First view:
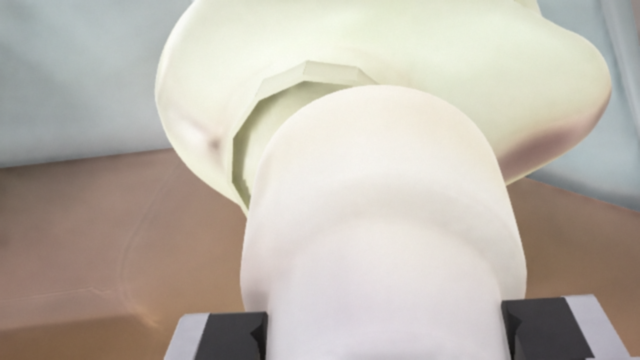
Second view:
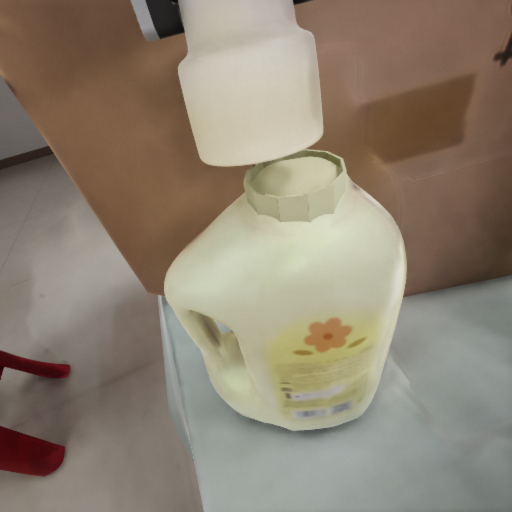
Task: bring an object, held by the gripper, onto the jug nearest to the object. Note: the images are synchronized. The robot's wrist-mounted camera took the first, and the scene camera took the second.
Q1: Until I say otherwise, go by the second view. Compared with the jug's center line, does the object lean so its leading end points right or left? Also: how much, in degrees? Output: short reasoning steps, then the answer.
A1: Leading end at (260, 145)
50 mm back along its center line: (235, 4)
If it were straight, that would be at (236, 3)
The difference has a component of 2.0 px left
At about 2.8 px/mm, that's 2.0 / 2.8 = 0.7 mm
Its rear end leans asin(0.7 / 50) = 1° that way, so its leading end points right
Answer: Right, 1°

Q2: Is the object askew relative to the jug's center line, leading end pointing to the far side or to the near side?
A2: Near side

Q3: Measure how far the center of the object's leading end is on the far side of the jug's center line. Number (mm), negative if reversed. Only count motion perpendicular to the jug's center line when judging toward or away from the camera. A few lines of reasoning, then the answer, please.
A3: The second view: leading end at (260, 145), jug at (293, 170)
The first view: leading end at (375, 194), jug at (321, 169)
Let g be the gap along the axis, d the offset away from the second view's camera, and s the offset to the right in the second view
s ≈ -14.0 mm
In the second view it looks 13.5 mm out along the axis: 0.9 g + 0.43 d + 0.02 s = 13.5
In the first view it looks 4.1 mm out along the axis: 0.42 g + 0.9 d + 0.14 s = 4.1
Solving: g = 15.6 mm, d = -0.5 mm
Answer: -0.5

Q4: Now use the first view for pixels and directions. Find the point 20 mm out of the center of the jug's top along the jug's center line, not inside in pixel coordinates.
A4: (316, 204)

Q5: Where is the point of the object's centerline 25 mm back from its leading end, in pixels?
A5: (379, 260)

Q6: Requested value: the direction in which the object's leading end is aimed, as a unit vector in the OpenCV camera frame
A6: [0.04, -0.52, 0.85]

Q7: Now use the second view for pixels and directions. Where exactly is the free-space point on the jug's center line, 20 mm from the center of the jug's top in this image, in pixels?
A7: (289, 129)

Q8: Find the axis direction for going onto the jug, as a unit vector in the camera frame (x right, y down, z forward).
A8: [0.18, 0.73, 0.66]

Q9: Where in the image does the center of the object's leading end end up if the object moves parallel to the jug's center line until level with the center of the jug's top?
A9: (265, 175)

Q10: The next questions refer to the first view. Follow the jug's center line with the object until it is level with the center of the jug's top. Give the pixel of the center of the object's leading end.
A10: (374, 168)

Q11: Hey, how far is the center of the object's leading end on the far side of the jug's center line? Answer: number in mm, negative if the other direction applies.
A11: -1.2
